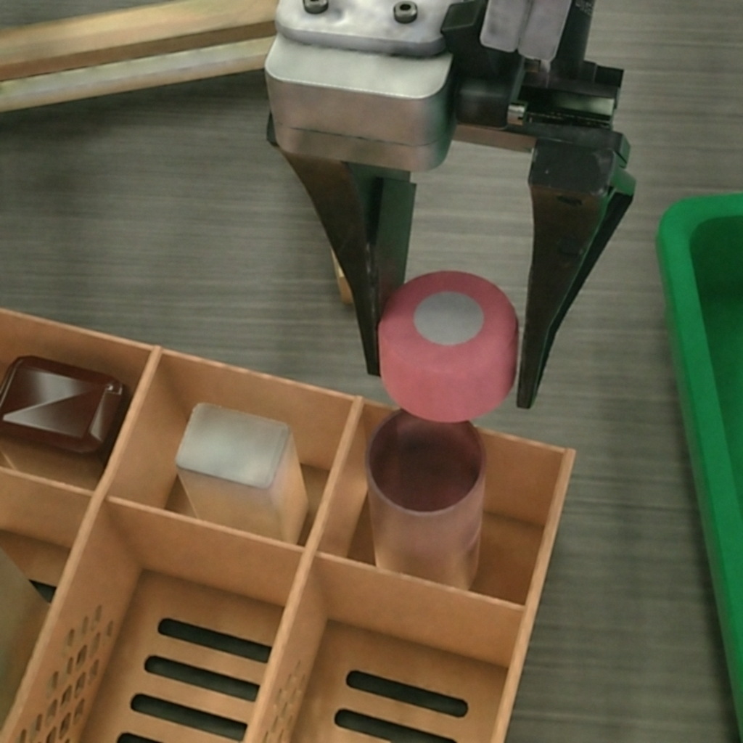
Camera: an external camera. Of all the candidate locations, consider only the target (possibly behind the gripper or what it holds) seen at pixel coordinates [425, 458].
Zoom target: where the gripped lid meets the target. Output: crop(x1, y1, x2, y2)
crop(270, 120, 690, 540)
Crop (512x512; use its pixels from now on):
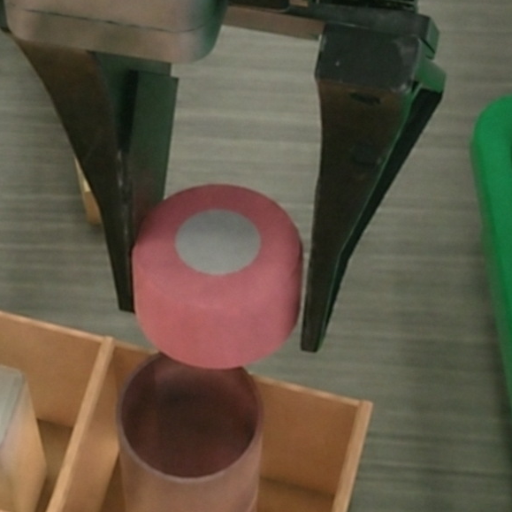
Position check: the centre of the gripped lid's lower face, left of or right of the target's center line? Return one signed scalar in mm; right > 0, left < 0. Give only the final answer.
7.6
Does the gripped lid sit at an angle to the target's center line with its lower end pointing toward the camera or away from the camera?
toward
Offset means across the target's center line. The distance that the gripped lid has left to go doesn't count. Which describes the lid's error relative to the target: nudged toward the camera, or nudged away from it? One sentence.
It's nudged away from the camera.
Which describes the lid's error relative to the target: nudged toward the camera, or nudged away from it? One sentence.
It's nudged away from the camera.
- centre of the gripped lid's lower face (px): (217, 301)
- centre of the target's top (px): (189, 413)
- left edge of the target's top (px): (114, 413)
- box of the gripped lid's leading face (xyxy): [135, 238, 300, 368]
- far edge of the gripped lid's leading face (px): (217, 238)
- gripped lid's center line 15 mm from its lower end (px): (217, 266)
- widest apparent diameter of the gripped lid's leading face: 166 px
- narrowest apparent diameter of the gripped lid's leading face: 130 px
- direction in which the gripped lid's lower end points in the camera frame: [0.04, 0.61, 0.79]
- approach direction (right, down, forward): [0.04, 0.42, 0.91]
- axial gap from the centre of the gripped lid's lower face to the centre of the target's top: 31.1 mm
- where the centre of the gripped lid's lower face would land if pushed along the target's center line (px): (216, 348)
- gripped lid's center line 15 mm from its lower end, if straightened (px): (218, 277)
